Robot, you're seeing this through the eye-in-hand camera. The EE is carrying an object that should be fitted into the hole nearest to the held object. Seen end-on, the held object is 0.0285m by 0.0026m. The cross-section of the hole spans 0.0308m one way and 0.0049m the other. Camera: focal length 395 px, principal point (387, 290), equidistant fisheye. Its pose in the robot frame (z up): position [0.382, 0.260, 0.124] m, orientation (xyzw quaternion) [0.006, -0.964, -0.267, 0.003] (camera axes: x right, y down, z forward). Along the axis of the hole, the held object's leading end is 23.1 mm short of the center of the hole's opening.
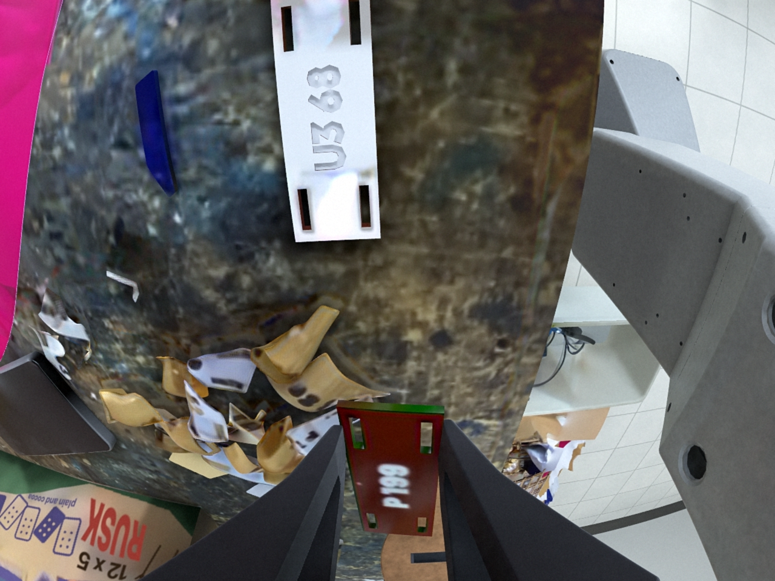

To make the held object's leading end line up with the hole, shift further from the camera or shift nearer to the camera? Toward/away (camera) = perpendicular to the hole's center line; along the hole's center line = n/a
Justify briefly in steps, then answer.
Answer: Leading end at (397, 531), hole at (447, 556)
Gap along the axis ≈ 23.1 mm
Pushed straight in, it lands at (399, 550)
Its miss has a component of 5.1 px further from the camera
Scale that way ≈ 1.91 px/mm
Offset = 5.1 / 1.91 = 2.7 mm
So: Nearer

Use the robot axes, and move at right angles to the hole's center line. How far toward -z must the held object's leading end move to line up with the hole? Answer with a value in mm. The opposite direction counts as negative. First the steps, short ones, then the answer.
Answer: Move to the right ≈ 22.0 mm, along [-0.99, -0.07, 0.08]
Move further from the camera ≈ -2.7 mm, along [-0.08, -0.01, -1.00]
z: 22.0 × 0.08 + -2.7 × -1.0 = 4.5 mm
So: -4.5

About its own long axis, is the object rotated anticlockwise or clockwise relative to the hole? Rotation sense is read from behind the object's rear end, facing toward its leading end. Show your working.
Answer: Across its leading end, its midline runs from (363, 528) to (432, 533)
Matched to the hole, that would run from (363, 531) to (432, 530)
So it's rolled about 6° clockwise
So: Clockwise

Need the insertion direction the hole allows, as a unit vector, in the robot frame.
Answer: [-0.07, 1.00, 0.00]

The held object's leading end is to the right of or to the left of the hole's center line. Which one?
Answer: Left

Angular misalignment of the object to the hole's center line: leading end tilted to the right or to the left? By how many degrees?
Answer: Left, 1°

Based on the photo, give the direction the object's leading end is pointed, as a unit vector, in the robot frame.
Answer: [-0.06, 1.00, 0.00]

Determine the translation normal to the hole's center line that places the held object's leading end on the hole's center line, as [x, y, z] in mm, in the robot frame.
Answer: [-21.6, -1.6, 4.5]
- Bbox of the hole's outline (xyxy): [413, 548, 481, 562]
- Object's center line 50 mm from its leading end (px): (393, 468)
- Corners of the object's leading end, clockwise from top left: (363, 525), (432, 531), (432, 536), (362, 531)
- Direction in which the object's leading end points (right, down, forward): [0.04, 0.86, 0.51]
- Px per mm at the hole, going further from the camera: 1.9
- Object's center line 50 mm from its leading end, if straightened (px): (391, 469)
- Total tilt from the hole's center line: 1°
